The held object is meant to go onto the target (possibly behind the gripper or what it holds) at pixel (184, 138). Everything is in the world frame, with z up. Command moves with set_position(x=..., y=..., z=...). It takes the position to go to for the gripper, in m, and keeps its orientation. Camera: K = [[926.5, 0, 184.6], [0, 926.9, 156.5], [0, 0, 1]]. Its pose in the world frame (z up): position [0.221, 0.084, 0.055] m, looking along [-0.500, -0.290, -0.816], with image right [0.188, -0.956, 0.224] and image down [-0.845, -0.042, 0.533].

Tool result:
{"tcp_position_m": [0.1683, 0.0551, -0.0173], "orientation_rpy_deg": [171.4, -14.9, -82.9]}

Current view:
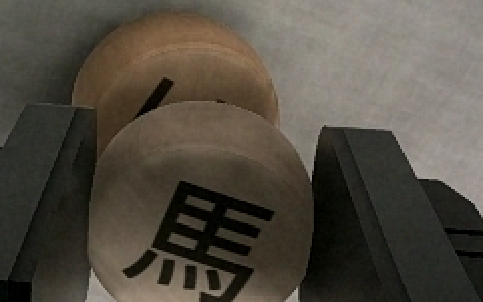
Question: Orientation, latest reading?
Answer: [171.4, -14.9, -82.9]

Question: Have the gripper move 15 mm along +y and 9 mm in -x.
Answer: set_position(x=0.1593, y=0.0701, z=-0.0173)

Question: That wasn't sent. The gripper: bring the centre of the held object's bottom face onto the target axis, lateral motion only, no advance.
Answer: set_position(x=0.1709, y=0.0558, z=-0.0173)
